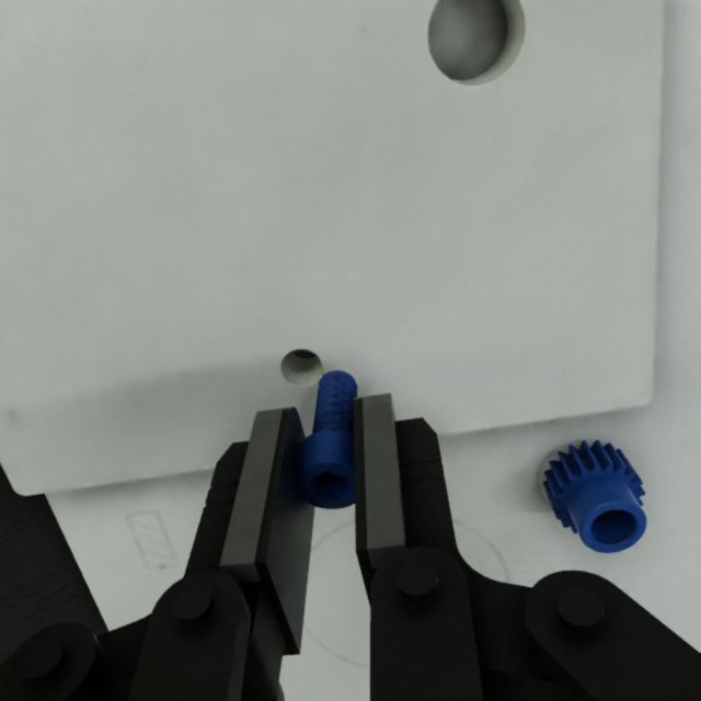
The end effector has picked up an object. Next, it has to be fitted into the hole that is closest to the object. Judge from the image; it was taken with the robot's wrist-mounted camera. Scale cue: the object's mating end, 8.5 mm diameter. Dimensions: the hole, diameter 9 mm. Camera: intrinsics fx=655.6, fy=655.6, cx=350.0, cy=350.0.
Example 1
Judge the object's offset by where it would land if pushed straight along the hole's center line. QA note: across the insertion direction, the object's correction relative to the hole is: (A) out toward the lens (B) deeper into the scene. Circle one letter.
A

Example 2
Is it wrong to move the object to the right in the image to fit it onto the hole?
Yes

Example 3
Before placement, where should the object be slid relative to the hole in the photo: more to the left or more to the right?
It should be slid more to the left.

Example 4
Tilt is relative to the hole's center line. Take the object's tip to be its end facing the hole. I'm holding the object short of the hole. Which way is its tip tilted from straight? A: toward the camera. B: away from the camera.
A
